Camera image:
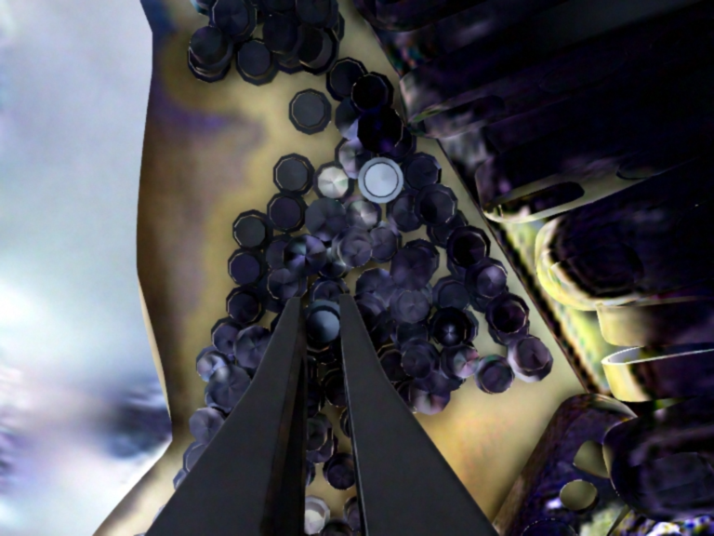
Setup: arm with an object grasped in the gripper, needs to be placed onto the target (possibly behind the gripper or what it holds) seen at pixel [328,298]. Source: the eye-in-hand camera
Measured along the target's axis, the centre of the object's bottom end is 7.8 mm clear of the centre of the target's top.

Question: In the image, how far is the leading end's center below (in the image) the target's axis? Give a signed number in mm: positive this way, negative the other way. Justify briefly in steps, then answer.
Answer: Leading end at (323, 320), target at (328, 298)
Gap along the axis ≈ 7.8 mm
Pushed straight on, it lands at (325, 313)
Its miss has a component of 15.1 px toward the bottom of the picture
Scale that way ≈ 3.21 px/mm
Offset = 15.1 / 3.21 = 4.7 mm
Answer: +4.7
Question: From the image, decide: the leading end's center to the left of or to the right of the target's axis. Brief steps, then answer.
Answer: Leading end at (323, 320), target at (328, 298)
Gap along the axis ≈ 7.8 mm
Pushed straight on, it lands at (325, 313)
Its miss has a component of 3.0 px to the left
Scale that way ≈ 3.28 px/mm
Offset = 3.0 / 3.28 = 0.9 mm
Answer: Left
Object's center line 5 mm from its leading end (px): (323, 326)
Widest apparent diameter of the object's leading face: 46 px
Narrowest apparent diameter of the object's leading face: 43 px
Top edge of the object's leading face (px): (323, 298)
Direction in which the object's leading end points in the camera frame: [-0.05, -0.22, 0.97]
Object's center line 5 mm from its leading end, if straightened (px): (322, 325)
